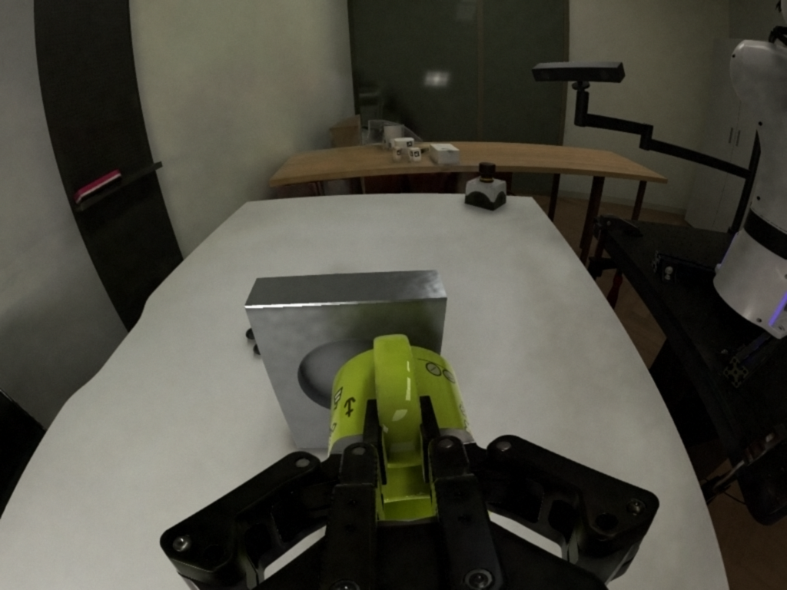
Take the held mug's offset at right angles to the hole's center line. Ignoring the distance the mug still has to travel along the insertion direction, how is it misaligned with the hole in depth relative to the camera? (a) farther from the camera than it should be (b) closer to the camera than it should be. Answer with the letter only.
b
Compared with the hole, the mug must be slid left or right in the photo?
Left
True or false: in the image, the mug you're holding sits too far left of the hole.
False
